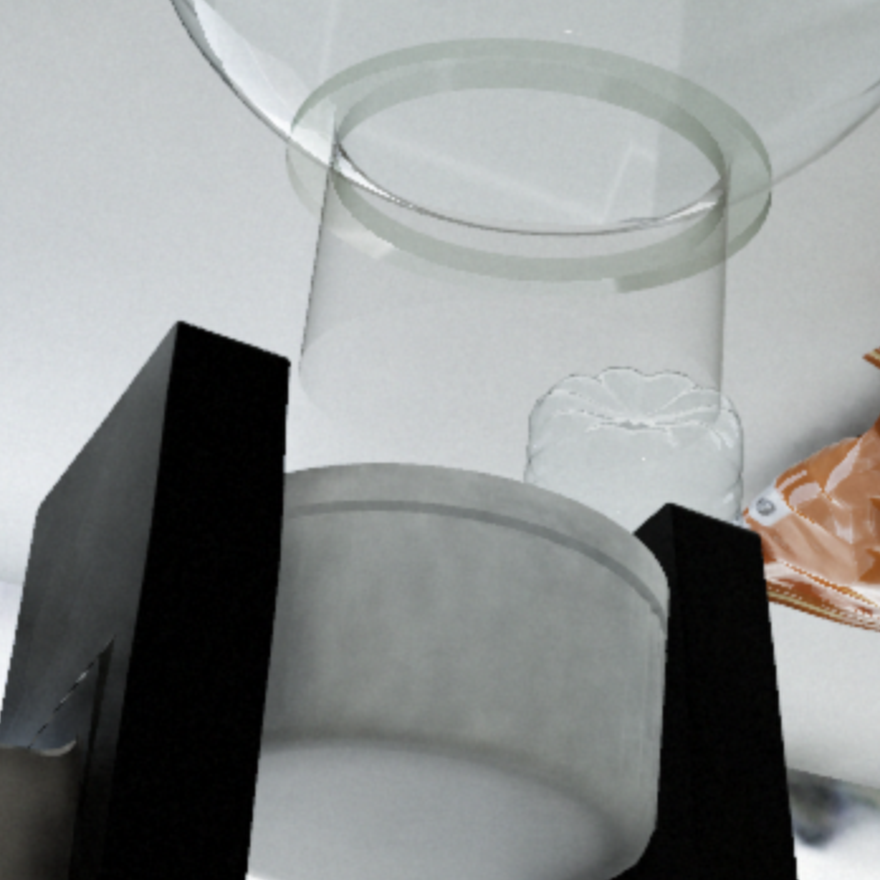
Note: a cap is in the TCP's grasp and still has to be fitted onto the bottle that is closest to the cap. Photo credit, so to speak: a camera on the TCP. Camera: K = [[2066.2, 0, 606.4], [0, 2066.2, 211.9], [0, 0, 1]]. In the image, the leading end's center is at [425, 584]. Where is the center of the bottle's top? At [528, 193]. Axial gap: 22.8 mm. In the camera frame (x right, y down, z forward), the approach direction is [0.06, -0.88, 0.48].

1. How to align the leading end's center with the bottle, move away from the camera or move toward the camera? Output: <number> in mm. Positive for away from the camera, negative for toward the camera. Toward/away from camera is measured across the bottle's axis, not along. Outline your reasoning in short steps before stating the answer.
Leading end at [425, 584], bottle at [528, 193]
Gap along the axis ≈ 22.8 mm
Pushed straight on, it lands at [463, 241]
Its miss has a component of 54.4 px away from the camera
Scale that way ≈ 7.54 px/mm
Offset = 54.4 / 7.54 = 7.2 mm
Final answer: -7.2
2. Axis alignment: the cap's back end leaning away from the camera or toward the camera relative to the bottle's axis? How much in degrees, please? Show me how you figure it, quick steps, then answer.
If it were straight, the cap would be seen about 72° from end-on
It's seen about 64° from end-on
Its back end leans 72 - 64 = 8° toward the camera, so its leading end points away from the camera
Final answer: toward, 8 degrees
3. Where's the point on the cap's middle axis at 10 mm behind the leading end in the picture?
[406, 747]
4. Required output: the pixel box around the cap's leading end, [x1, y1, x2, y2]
[181, 462, 667, 686]
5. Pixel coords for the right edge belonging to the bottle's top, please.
[770, 217]
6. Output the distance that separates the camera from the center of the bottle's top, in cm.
12.6 cm
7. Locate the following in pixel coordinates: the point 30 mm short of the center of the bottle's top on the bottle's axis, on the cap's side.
[483, 677]
